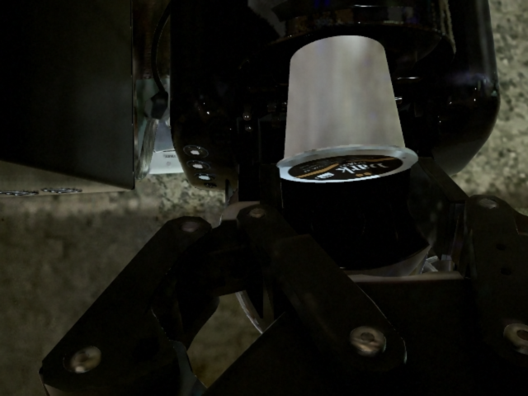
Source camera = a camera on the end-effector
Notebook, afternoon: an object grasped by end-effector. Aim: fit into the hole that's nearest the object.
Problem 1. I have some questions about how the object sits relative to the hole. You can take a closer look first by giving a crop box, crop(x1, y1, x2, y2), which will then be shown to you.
crop(150, 0, 440, 290)
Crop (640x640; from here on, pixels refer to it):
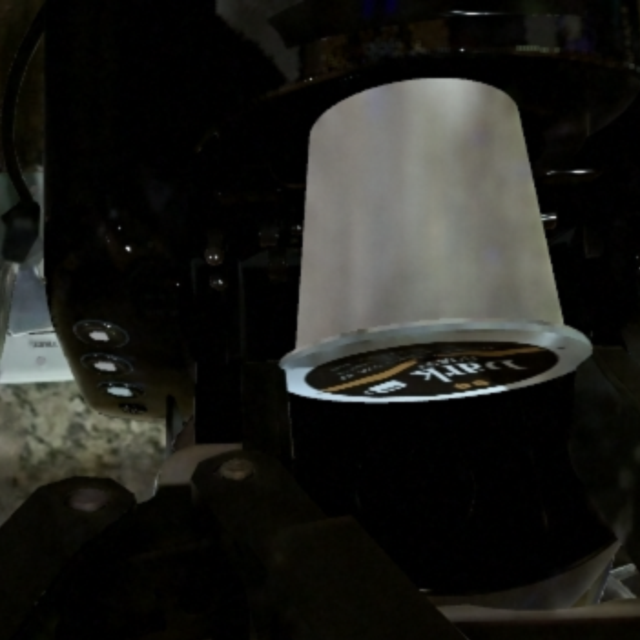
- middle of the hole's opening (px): (425, 162)
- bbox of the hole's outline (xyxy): [311, 116, 544, 198]
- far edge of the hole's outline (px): (426, 197)
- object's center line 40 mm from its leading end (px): (428, 354)
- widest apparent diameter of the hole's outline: 235 px
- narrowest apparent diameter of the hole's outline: 78 px
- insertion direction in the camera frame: [-0.05, -1.00, 0.07]
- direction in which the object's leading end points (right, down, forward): [-0.04, -0.99, 0.16]
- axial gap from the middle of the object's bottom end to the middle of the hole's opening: 4 mm
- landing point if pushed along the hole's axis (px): (410, 107)

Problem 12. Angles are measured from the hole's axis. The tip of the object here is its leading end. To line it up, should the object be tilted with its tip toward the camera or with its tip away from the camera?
Tilt it 5° with its tip toward the camera.

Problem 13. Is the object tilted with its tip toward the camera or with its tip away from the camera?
It's tilted 5° with its tip away from the camera.

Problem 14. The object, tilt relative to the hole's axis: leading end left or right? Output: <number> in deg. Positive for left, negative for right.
+1

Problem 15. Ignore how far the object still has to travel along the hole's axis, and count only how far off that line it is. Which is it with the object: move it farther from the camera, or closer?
Move it farther from the camera, 30 mm.

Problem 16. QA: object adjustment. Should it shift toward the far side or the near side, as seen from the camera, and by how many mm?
Far side, 30 mm
